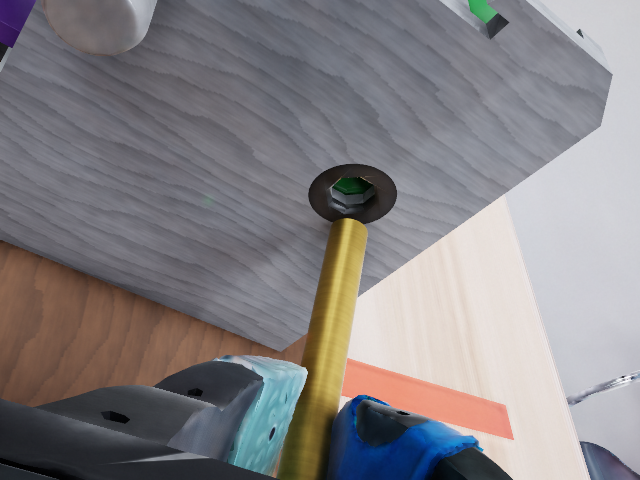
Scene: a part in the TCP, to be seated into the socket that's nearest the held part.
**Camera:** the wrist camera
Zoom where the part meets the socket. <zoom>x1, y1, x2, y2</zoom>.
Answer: <zoom>250, 130, 450, 330</zoom>
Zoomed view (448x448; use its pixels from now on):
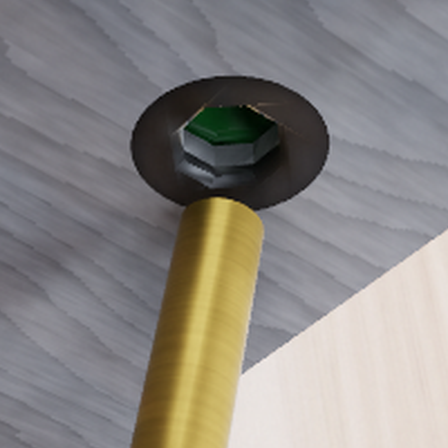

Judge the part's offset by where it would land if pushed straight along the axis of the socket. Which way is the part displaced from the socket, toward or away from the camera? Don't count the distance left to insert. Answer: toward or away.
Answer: away

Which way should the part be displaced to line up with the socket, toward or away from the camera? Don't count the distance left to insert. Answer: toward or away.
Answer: toward

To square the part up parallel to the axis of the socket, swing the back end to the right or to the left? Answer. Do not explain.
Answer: right

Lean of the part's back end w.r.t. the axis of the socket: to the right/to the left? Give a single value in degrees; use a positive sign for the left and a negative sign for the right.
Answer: 8

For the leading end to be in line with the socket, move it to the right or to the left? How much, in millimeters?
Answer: 0.7 mm right

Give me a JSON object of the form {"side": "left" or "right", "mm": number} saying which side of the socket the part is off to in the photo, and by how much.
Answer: {"side": "left", "mm": 0.7}
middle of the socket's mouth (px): [230, 146]
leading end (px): [222, 222]
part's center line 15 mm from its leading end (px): [198, 348]
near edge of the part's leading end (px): [222, 193]
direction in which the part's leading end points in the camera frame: [0.17, -0.74, 0.65]
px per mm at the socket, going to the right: 11.0
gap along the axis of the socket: 2.2 mm
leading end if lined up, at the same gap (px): [230, 164]
